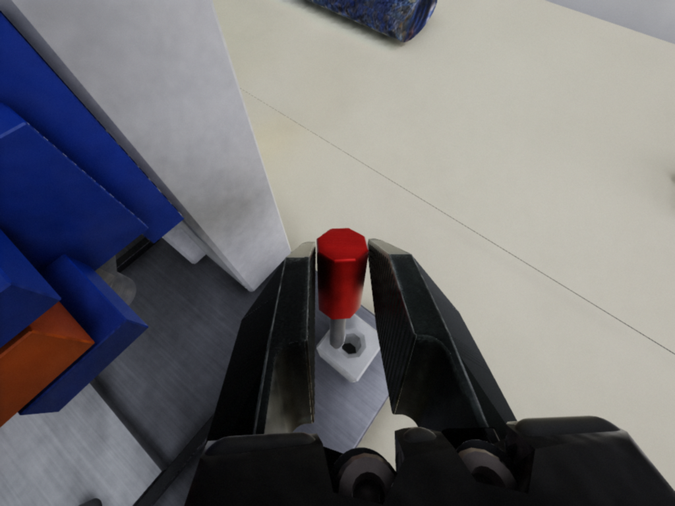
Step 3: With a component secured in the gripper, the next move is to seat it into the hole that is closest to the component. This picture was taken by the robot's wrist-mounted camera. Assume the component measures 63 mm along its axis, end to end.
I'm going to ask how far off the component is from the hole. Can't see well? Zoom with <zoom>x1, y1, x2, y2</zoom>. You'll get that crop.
<zoom>270, 300, 370, 400</zoom>
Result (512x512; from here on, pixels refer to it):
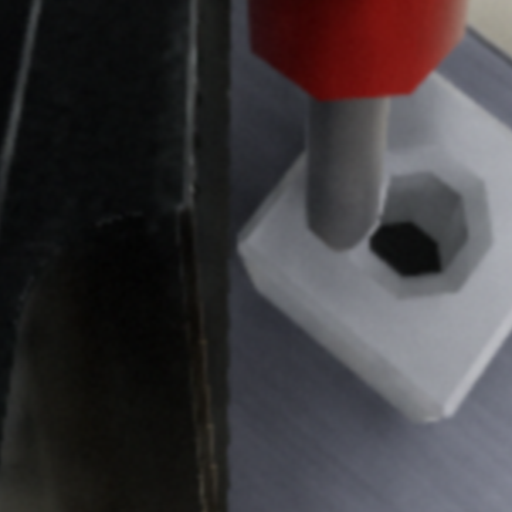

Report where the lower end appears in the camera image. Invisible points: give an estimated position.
(339, 240)

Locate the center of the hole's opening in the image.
(417, 220)

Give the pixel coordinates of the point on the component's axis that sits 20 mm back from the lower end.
(346, 115)

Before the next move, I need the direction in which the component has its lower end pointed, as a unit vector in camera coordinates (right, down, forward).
[-0.03, 0.72, 0.69]

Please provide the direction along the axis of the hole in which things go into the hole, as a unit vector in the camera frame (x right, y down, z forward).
[-0.01, 0.43, 0.90]

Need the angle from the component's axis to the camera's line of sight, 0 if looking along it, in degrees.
28

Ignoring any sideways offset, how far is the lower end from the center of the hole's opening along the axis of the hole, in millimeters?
Unclear when looking along the axis: about 0 to 15 mm. A side view would settle it.

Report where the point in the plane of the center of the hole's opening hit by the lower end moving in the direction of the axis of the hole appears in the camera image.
(339, 244)

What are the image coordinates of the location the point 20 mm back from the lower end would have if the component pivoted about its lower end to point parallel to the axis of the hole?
(341, 206)

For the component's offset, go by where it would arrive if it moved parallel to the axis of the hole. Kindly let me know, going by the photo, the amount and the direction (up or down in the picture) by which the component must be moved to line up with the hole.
Up, 2 mm

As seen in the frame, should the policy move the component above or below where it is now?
Above

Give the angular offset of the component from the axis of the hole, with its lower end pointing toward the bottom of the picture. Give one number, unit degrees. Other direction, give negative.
21

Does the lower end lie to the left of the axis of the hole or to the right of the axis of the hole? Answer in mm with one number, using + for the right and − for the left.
-7

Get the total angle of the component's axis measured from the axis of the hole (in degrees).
21

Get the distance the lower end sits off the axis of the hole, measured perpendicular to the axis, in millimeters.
7
